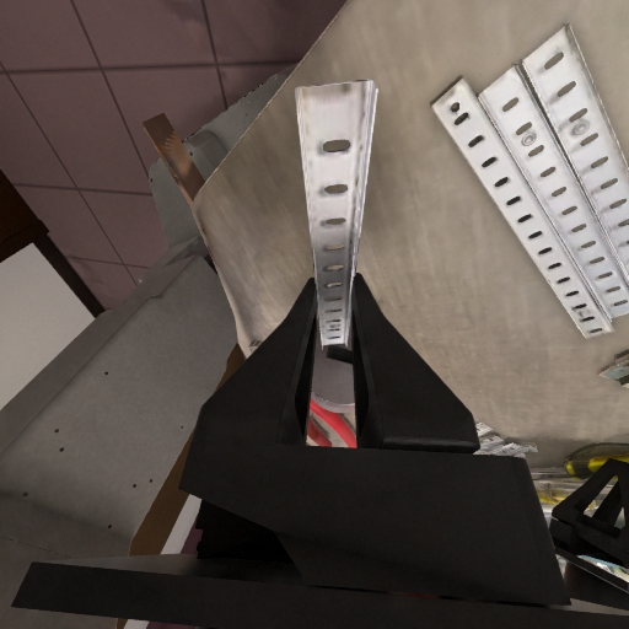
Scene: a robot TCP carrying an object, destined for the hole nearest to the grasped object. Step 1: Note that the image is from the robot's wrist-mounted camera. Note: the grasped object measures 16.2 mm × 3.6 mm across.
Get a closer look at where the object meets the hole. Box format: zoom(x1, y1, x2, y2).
zoom(270, 280, 400, 410)
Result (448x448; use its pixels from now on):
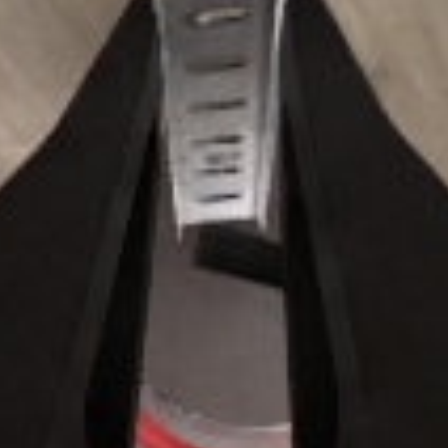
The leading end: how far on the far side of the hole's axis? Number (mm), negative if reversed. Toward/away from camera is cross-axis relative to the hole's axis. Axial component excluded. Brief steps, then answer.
Leading end at [220, 227], hole at [254, 259]
Gap along the axis ≈ 15.9 mm
Pushed straight in, it lands at [218, 249]
Its miss has a component of 4.4 px away from the camera
Scale that way ≈ 4.78 px/mm
Offset = 4.4 / 4.78 = 0.9 mm
Answer: 0.9
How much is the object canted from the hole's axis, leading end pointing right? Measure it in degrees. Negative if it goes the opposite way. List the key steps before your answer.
Leading end at [220, 227]
50 mm back along its center line: [220, 117]
If it were straight, that would be at [227, 129]
The difference has a component of 8.4 px left
At about 6.82 px/mm, that's 8.4 / 6.82 = 1.2 mm
Its back end leans asin(1.2 / 50) = 1° that way, so its leading end points right
Answer: 1
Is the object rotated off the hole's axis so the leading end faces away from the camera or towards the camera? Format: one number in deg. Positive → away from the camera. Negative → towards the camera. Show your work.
Leading end at [220, 227]
50 mm back along its center line: [220, 117]
If it were straight, that would be at [227, 129]
The difference has a component of 11.5 px away from the camera
At about 6.31 px/mm, that's 11.5 / 6.31 = 1.8 mm
Its back end leans asin(1.8 / 50) = 2° that way, so its leading end points towards the camera
Answer: -2
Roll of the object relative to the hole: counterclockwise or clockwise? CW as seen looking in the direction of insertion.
Counterclockwise
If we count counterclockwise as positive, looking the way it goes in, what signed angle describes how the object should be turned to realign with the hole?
-21°
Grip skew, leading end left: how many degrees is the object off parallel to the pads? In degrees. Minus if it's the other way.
0
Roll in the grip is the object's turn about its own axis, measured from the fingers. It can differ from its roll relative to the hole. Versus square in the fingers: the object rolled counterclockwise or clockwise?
Counterclockwise
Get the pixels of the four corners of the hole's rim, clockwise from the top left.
[209, 226], [310, 252], [300, 293], [198, 265]
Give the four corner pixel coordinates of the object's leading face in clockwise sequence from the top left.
[177, 222], [261, 214], [263, 232], [178, 240]
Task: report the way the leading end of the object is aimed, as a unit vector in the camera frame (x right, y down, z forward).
[0.06, 0.42, 0.91]
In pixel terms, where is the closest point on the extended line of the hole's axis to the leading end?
[258, 237]
